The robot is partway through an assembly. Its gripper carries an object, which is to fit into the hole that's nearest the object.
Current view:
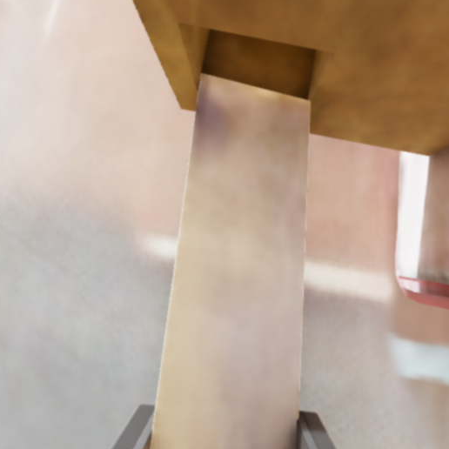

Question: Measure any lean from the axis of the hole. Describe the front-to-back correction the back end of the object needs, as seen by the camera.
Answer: Leaning away from the camera
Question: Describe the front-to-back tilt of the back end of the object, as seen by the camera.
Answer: Leaning toward the camera
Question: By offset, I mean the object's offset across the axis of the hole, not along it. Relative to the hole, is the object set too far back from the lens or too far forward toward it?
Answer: Too far back from the lens, 8.7 mm.
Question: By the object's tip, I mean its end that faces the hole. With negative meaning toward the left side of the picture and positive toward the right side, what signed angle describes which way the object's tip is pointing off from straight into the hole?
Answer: -5°
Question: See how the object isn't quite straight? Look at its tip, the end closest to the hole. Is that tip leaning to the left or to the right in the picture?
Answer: Left
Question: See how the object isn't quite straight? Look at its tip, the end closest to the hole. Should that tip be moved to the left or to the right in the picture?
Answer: Right
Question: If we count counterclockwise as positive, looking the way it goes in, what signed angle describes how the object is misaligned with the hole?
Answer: -10°
